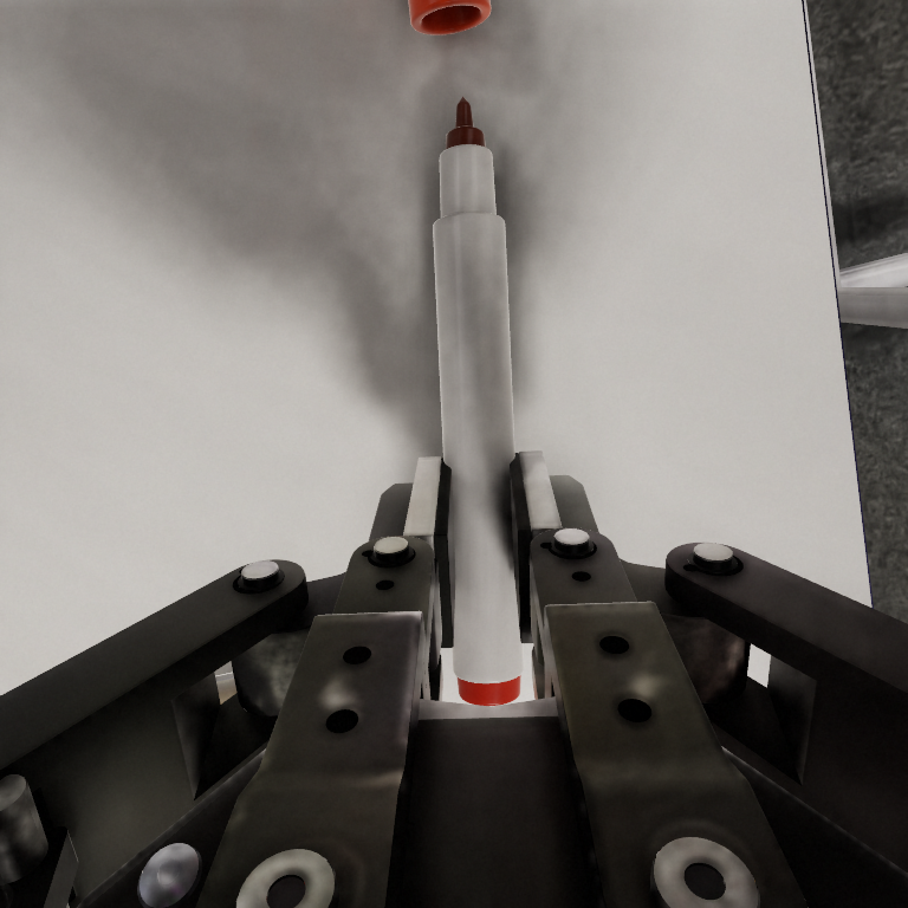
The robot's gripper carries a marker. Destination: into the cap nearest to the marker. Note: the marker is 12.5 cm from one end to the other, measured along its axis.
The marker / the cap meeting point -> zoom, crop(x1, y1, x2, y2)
crop(330, 0, 640, 310)
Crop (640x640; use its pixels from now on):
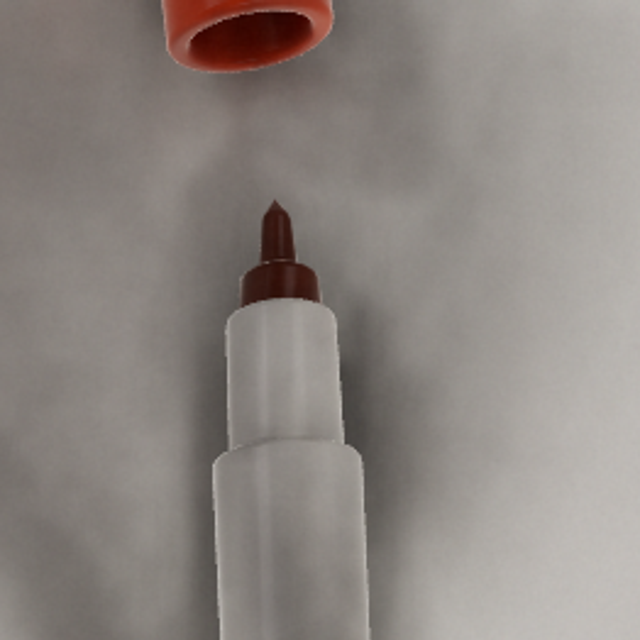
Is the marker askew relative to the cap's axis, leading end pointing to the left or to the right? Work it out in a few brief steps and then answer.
Leading end at (275, 198)
30 mm back along its center line: (288, 500)
If it were straight, that would be at (315, 509)
The difference has a component of 25.3 px to the left
At about 9.74 px/mm, that's 25.3 / 9.74 = 2.6 mm
Its rear end leans asin(2.6 / 30) = 5° that way, so its leading end points to the right
Final answer: right
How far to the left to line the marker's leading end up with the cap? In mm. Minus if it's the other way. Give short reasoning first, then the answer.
Leading end at (275, 198), cap at (250, 40)
Gap along the axis ≈ 14.3 mm
Pushed straight in, it lands at (254, 38)
Its miss has a component of 3.7 px to the right
Scale that way ≈ 10.29 px/mm
Offset = 3.7 / 10.29 = 0.4 mm
Final answer: 0.4
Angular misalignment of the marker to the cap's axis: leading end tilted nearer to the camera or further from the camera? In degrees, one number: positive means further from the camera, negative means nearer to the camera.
13
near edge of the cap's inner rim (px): (247, 15)
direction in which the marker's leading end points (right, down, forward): [-0.05, -1.00, -0.03]
